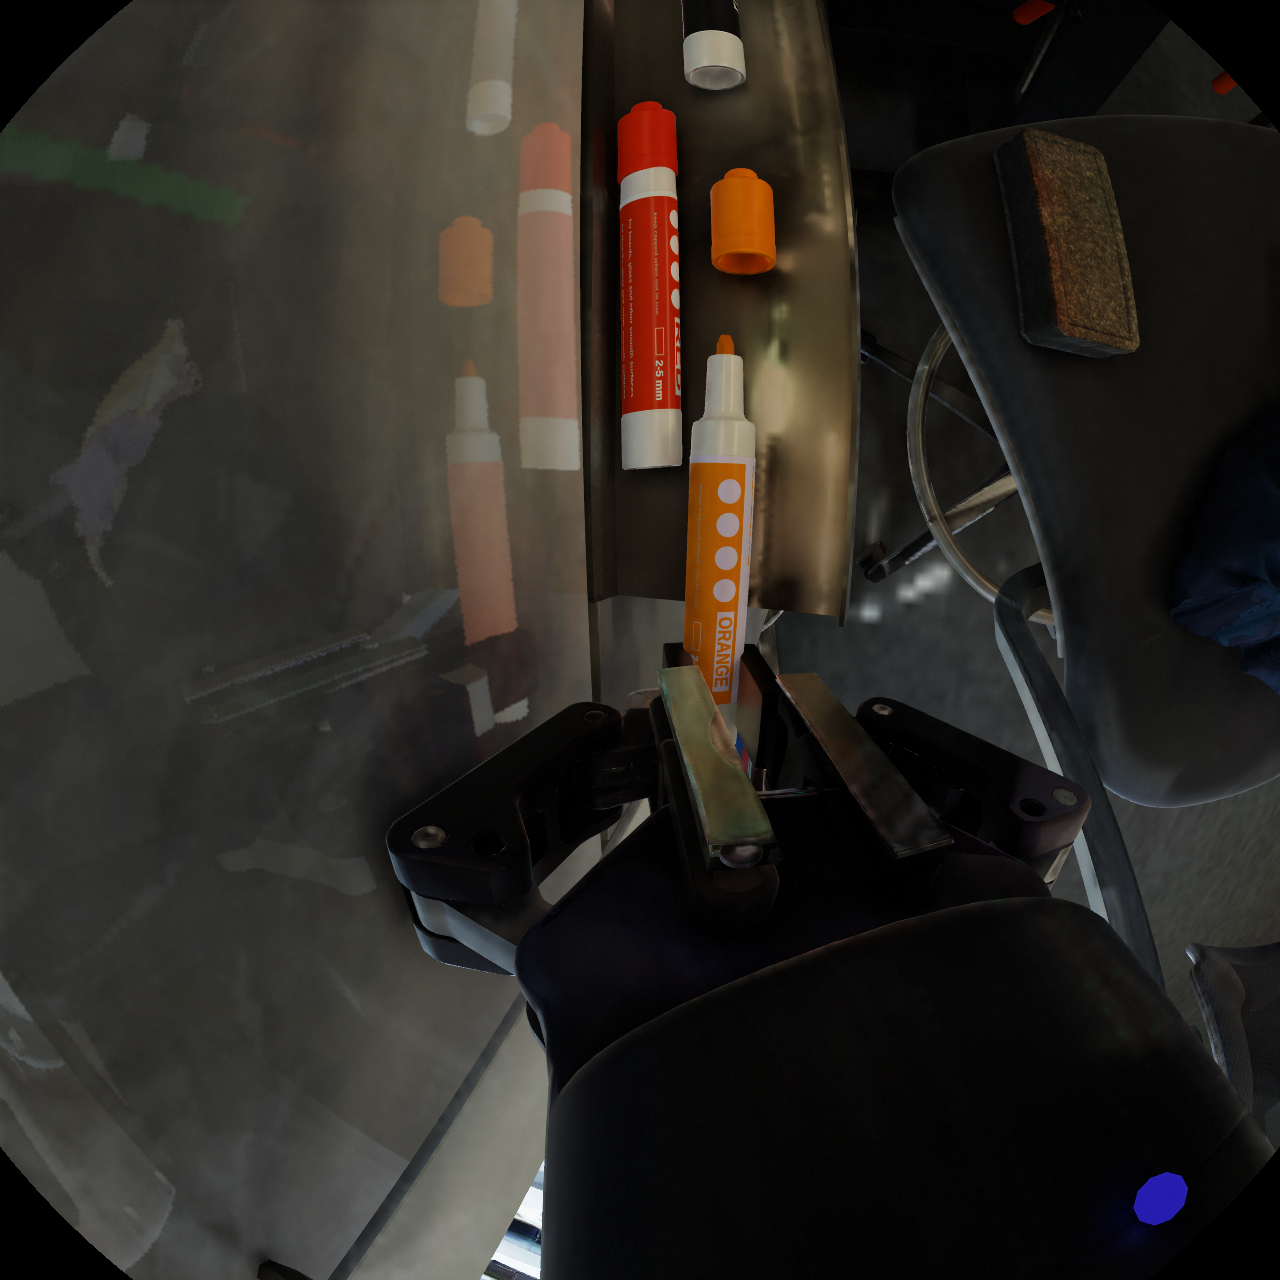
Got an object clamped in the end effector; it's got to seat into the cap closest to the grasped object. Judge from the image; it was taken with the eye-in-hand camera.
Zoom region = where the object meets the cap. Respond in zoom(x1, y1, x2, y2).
zoom(590, 200, 870, 480)
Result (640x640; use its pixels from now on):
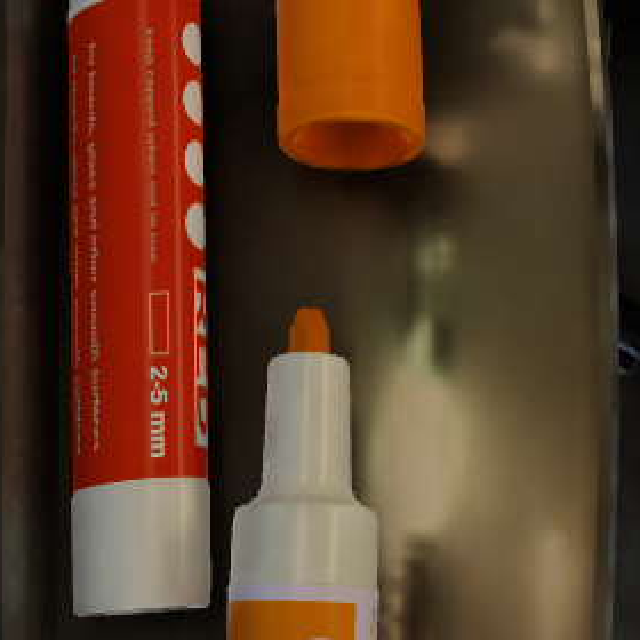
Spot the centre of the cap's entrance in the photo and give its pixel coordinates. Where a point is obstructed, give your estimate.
(352, 145)
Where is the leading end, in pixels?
(309, 309)
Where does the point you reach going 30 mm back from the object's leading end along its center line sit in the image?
(309, 556)
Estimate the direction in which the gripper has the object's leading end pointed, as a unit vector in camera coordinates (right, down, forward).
[0.01, -0.97, -0.26]
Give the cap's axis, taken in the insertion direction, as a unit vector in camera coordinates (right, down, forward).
[-0.01, -0.97, -0.26]
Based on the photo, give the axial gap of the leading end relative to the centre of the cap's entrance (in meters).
0.0231 m
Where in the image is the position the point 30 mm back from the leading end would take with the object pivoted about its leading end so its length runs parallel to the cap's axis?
(312, 556)
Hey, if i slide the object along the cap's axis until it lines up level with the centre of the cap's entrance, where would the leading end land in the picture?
(304, 135)
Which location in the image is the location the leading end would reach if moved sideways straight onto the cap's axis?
(358, 317)
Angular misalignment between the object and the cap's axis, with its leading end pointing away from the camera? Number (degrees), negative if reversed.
0
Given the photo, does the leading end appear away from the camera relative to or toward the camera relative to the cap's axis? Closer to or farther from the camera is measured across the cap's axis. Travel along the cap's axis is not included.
Toward
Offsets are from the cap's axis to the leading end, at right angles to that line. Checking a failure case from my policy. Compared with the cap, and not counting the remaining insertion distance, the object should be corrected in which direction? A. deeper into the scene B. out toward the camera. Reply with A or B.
A
